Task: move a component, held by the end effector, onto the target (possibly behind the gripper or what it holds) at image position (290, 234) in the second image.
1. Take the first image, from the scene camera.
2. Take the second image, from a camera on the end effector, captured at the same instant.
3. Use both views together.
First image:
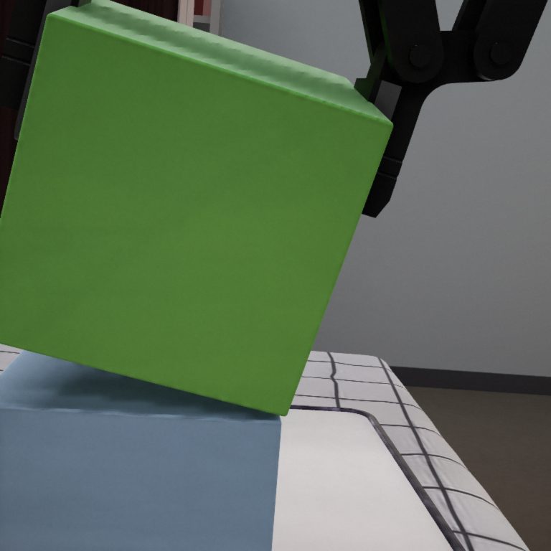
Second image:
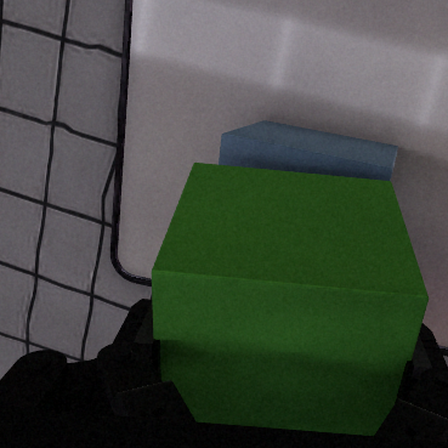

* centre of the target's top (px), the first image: [139, 372]
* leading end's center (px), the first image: [146, 319]
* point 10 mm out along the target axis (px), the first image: [142, 335]
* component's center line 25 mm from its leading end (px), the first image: [172, 230]
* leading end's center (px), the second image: [284, 253]
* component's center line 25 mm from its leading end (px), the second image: [282, 290]
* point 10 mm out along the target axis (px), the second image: [285, 240]
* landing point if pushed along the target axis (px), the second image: [291, 242]
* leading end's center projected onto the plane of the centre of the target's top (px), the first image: [142, 375]

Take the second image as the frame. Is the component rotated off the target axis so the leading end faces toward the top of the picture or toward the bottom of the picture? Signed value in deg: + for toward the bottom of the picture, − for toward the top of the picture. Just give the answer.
-14

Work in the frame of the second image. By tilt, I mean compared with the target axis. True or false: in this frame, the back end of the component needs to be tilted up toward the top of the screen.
True

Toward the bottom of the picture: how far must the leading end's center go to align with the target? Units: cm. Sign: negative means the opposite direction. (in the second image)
-0.35

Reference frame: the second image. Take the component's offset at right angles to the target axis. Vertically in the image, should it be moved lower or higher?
Higher

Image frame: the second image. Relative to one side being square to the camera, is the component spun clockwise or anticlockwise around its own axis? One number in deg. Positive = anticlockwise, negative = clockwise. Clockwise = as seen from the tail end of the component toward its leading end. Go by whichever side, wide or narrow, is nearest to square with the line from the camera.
-3

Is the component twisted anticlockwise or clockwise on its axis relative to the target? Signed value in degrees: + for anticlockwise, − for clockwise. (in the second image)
3

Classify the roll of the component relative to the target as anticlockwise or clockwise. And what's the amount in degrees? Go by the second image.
3 degrees anticlockwise

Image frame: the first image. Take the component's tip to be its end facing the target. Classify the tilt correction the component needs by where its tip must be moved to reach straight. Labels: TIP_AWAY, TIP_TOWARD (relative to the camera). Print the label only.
TIP_TOWARD

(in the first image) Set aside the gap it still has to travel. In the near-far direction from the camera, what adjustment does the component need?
Move it farther from the camera.

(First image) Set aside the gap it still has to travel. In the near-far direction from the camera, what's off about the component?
It's too near the camera.
